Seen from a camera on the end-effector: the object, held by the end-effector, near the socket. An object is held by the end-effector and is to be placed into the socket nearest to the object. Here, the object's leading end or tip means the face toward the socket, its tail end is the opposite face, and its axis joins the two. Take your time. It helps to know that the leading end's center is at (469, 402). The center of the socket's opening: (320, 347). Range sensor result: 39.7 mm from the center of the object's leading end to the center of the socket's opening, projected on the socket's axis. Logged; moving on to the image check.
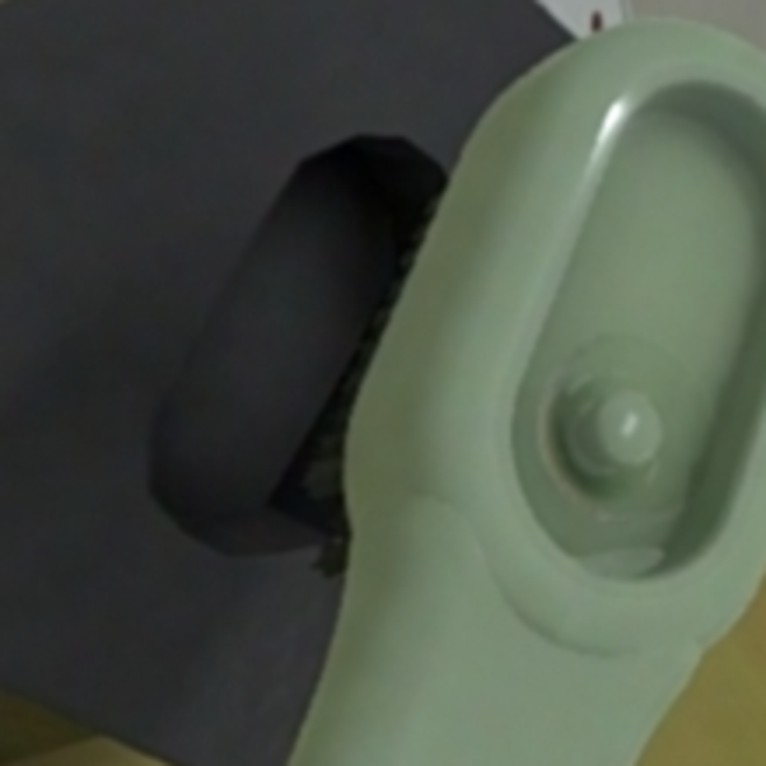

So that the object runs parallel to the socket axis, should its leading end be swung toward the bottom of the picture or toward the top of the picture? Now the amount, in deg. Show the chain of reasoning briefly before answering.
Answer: Leading end at (469, 402)
30 mm back along its center line: (612, 344)
If it were straight, that would be at (635, 457)
The difference has a component of 99.7 px toward the top of the picture
At about 10.26 px/mm, that's 99.7 / 10.26 = 9.7 mm
Its tail end leans asin(9.7 / 30) = 19° that way, so its leading end points toward the bottom of the picture
So: 19° up
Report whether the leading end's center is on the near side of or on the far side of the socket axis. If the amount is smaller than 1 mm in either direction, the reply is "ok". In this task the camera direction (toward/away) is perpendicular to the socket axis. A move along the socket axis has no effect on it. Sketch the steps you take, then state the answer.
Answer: Leading end at (469, 402), socket at (320, 347)
Gap along the axis ≈ 39.7 mm
Pushed straight in, it lands at (300, 345)
Its miss has a component of 20.2 px to the near side
Scale that way ≈ 6.92 px/mm
Offset = 20.2 / 6.92 = 2.9 mm
So: near side
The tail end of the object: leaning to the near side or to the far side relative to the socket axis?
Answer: near side
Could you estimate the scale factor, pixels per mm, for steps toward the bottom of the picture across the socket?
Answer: 7.8
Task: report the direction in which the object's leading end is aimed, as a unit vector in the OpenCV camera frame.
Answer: [-0.53, 0.19, 0.83]
